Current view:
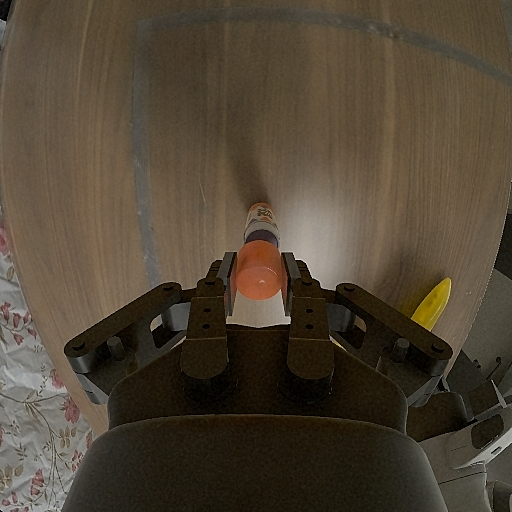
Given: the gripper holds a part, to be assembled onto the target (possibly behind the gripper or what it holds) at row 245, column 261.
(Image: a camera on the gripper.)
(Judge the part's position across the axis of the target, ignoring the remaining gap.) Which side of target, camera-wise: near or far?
Far.
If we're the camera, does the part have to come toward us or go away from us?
toward us
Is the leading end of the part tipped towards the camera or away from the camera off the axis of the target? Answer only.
Towards
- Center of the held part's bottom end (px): [259, 258]
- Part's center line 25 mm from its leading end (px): [258, 284]
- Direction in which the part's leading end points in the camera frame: [0.02, -0.55, 0.83]
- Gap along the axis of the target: 16.5 mm
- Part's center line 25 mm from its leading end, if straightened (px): [259, 275]
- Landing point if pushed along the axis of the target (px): [259, 249]
